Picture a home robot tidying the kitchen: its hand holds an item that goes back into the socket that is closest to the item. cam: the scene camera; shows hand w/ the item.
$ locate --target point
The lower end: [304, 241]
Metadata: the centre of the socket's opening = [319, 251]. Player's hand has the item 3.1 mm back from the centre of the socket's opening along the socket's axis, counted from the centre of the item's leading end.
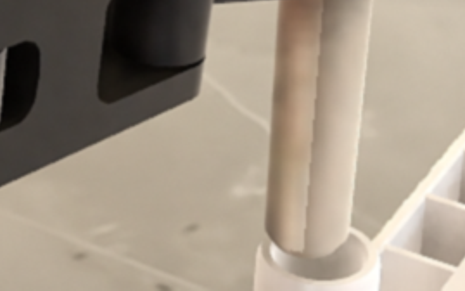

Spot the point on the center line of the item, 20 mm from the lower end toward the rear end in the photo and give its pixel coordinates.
[313, 133]

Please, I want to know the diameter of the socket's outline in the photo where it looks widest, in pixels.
94

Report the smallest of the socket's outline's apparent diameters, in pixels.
54

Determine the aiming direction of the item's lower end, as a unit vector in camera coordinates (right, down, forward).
[-0.06, 0.90, 0.42]

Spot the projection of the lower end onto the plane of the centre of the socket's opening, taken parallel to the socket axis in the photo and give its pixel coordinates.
[302, 257]

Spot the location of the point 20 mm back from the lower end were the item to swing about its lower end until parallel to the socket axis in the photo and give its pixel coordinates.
[312, 133]

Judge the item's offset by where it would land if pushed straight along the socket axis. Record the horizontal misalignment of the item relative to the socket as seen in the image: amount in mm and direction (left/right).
3 mm left

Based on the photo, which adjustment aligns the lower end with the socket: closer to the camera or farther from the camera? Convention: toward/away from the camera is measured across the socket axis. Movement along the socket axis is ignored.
farther

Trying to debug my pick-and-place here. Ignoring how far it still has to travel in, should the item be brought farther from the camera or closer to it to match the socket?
Farther

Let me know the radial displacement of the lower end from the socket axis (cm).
0.3
